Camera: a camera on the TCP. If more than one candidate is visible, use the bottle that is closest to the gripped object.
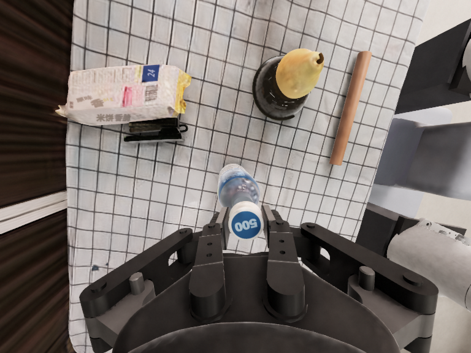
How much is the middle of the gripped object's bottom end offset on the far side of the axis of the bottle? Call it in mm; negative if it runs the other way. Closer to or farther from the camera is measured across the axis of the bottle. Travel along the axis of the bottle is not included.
-5.5
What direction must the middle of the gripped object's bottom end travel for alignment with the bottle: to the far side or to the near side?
far side
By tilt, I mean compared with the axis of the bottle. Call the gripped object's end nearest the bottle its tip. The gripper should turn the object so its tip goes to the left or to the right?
So the tip goes to the left.
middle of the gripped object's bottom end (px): (245, 217)
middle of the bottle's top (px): (243, 206)
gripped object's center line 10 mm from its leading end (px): (245, 221)
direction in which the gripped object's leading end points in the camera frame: [0.05, -0.16, 0.99]
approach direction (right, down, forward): [-0.08, -0.18, 0.98]
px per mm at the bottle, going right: 0.8
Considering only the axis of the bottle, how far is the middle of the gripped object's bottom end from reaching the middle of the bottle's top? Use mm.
Hard to tell from this far: roughly 22 to 42 mm. A closer look would help.
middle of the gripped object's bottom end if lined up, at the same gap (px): (248, 221)
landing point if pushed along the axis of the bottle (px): (240, 202)
